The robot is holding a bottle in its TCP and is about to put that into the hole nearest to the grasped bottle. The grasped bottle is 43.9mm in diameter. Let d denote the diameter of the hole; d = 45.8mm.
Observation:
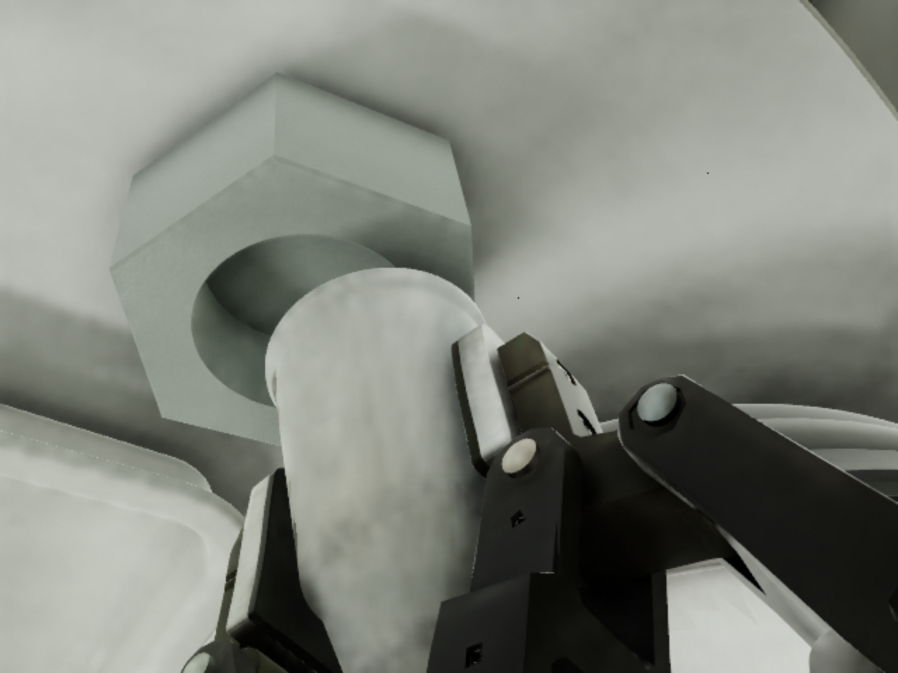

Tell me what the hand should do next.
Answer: Tilt the bottle's tail end 5 degrees to the left, pivoting on its leading end. Move the bottle 13.6 mm to the left. Then guide it straight in.

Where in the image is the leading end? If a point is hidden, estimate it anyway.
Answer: [378, 357]

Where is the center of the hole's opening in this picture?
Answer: [308, 329]

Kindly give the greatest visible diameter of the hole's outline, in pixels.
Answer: 229 px

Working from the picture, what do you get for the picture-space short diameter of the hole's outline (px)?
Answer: 175 px

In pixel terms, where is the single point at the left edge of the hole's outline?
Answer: [192, 335]

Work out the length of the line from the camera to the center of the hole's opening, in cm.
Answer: 19.1 cm

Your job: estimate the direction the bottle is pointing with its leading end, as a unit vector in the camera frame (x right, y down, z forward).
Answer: [-0.21, -0.62, 0.75]

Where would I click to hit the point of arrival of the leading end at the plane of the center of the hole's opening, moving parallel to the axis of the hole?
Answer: [375, 324]
